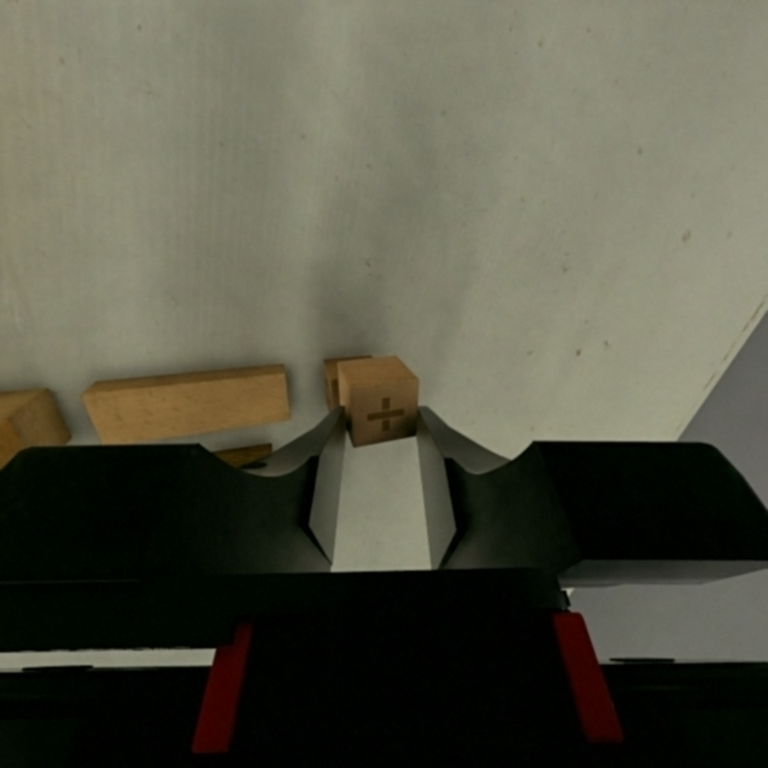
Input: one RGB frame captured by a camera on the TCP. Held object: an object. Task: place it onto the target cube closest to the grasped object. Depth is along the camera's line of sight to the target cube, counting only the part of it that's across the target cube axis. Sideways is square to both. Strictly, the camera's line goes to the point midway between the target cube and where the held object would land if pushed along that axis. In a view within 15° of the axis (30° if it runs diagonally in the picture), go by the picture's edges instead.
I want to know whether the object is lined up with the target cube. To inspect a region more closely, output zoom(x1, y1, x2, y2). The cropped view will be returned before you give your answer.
zoom(250, 260, 440, 450)
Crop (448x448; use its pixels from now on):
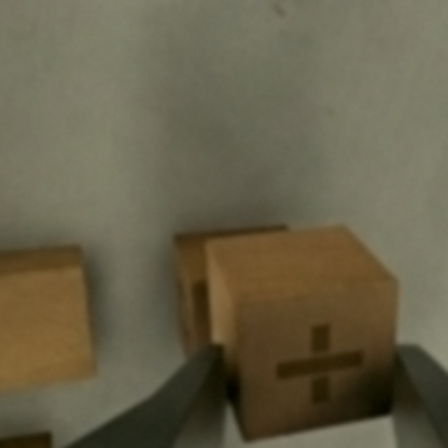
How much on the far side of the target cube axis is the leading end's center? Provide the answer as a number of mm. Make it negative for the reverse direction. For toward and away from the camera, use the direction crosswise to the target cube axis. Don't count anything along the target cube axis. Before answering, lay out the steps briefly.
Leading end at (278,294), target cube at (258,333)
Gap along the axis ≈ 8.7 mm
Pushed straight on, it lands at (268,278)
Its miss has a component of 43.6 px nearer to the camera
Scale that way ≈ 3.78 px/mm
Offset = 43.6 / 3.78 = 11.5 mm
Answer: -11.5
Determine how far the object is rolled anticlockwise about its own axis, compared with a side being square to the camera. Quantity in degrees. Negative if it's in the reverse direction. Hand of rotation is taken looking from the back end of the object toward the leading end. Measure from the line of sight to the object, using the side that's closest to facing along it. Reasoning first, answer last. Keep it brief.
Across its leading end, its midline runs from (209,304) to (344,285)
Square to the camera, that would run from (218,330) to (337,259)
So it's rolled about 26° clockwise
Answer: -26
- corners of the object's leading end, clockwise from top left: (204,238), (345,222), (343,344), (213,364)
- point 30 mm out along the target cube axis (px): (294,404)
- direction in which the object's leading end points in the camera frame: [-0.30, -0.42, 0.86]
